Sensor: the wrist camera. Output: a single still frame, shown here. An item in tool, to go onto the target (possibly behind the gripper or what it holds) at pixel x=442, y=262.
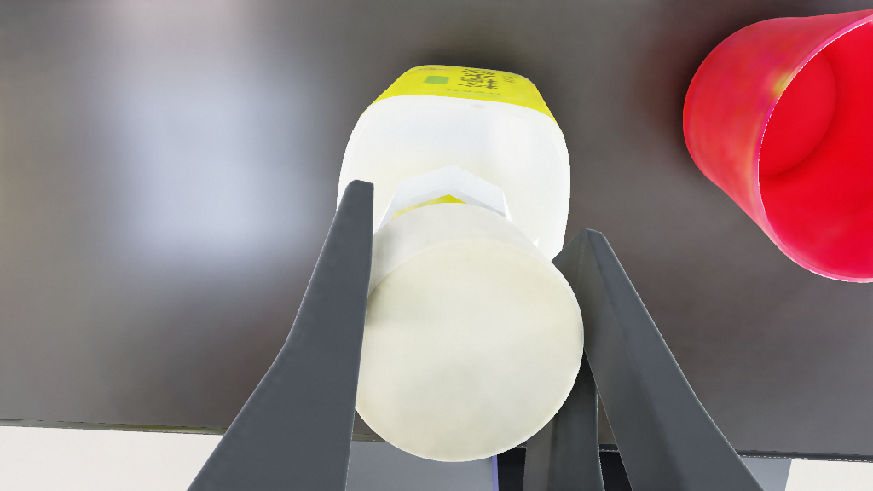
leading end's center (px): [446, 304]
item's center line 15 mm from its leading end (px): [461, 340]
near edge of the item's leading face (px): [456, 201]
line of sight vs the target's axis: 20.8°
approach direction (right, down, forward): [0.05, -0.33, 0.94]
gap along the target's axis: 14.1 mm
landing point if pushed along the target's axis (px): [449, 272]
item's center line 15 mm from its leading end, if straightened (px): [442, 346]
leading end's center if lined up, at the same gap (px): [438, 292]

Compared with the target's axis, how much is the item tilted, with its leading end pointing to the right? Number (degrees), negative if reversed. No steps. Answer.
-10.2

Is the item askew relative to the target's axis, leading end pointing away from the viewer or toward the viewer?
away

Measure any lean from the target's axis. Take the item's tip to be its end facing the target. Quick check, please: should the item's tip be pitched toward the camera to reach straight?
Yes

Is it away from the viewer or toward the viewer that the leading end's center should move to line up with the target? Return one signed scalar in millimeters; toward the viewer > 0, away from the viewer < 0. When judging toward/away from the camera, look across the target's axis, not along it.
1.8

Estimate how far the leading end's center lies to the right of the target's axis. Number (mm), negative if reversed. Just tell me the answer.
1.4
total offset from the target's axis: 2.3 mm
